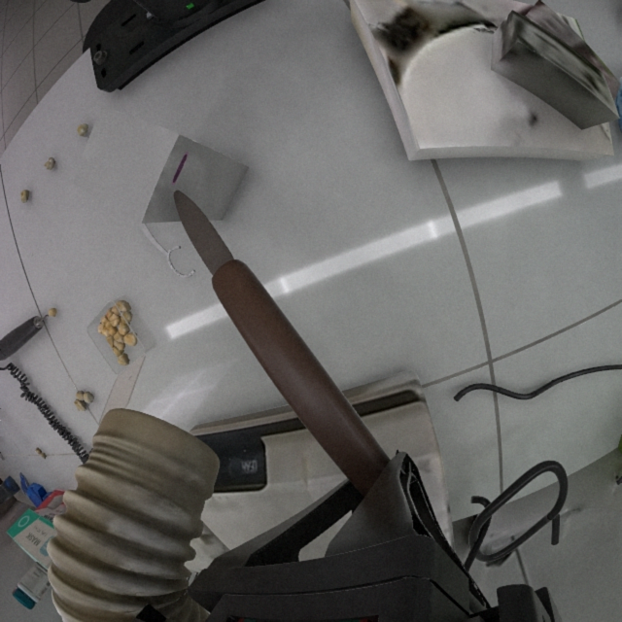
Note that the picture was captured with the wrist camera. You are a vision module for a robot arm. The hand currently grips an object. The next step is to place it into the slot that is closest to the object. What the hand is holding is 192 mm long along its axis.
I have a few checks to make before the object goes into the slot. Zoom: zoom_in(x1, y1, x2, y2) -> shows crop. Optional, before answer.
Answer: zoom_in(130, 120, 290, 280)
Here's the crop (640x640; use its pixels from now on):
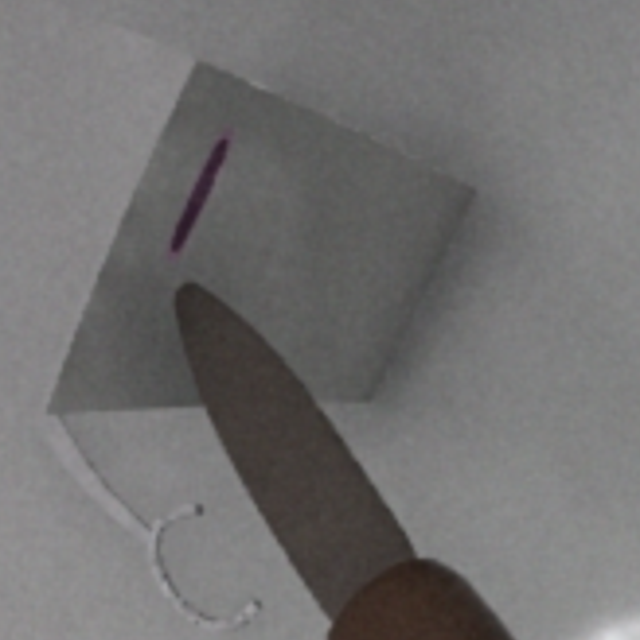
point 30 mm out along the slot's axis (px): (420, 303)
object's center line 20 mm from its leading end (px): (265, 422)
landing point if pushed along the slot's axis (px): (152, 273)

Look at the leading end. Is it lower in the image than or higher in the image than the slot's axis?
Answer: lower

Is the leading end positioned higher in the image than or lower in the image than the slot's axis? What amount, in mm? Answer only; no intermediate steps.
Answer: lower, 10 mm
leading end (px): (181, 288)
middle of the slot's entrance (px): (199, 195)

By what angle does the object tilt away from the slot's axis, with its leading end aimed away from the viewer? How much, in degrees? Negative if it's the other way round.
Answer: 8

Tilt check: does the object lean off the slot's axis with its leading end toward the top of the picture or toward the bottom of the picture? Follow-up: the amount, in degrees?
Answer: up, 24°

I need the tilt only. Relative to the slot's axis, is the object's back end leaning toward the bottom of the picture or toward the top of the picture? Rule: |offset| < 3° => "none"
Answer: down
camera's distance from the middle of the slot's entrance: 14.3 cm
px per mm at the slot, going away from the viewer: 4.7
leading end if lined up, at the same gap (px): (228, 209)
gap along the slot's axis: 4 mm
